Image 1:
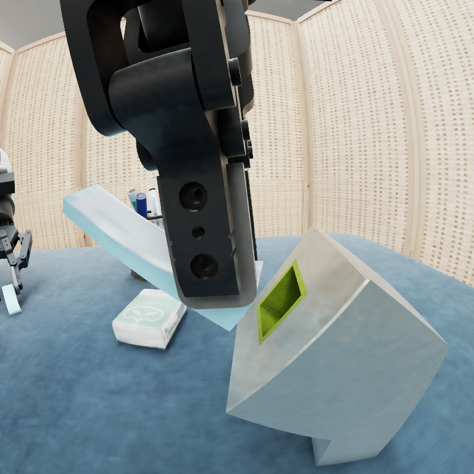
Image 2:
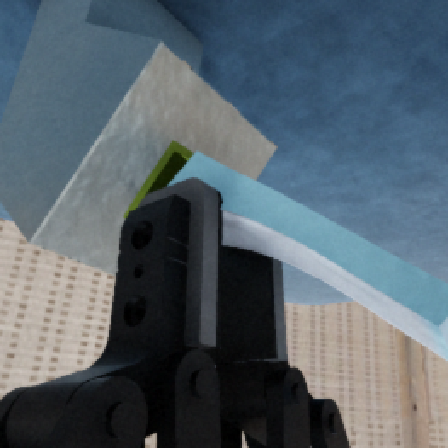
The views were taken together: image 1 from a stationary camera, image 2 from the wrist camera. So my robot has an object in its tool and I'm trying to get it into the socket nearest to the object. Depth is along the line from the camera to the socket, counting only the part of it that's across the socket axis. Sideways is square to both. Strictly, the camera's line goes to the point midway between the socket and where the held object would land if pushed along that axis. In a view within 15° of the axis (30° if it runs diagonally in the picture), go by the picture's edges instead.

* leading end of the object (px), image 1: (247,299)
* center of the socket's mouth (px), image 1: (277,301)
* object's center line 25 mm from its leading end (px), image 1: (185,262)
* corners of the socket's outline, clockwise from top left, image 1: (292,265), (302,293), (260,340), (259,305)
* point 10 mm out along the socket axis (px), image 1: (256,288)
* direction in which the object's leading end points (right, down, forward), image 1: [0.85, 0.52, 0.07]
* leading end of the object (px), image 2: (194,195)
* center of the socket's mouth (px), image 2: (182,197)
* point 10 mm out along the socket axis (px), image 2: (200,209)
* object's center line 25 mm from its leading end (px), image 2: (252,230)
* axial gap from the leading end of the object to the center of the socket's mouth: 11.8 mm
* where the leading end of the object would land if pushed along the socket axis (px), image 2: (172,181)
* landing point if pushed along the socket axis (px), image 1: (275,314)
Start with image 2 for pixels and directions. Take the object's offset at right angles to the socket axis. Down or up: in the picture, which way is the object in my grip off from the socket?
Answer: up
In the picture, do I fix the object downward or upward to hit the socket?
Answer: Fix it downward in the picture.
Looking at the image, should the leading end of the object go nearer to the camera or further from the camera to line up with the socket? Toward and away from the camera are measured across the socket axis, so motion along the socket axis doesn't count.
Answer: further
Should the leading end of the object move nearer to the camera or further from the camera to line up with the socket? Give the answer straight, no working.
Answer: further
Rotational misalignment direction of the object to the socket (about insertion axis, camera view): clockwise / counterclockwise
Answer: clockwise
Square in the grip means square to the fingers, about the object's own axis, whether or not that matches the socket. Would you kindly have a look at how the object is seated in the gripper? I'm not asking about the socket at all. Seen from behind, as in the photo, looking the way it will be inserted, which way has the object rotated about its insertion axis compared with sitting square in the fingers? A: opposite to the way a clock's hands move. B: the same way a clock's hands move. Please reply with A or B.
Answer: B
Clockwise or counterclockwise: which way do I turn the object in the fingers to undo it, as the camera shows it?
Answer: counterclockwise
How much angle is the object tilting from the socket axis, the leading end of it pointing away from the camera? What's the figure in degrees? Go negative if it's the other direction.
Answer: -1
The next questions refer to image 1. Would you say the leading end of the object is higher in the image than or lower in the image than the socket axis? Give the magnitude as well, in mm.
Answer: 5.0 mm lower
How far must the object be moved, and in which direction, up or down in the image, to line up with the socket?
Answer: 5.0 mm up
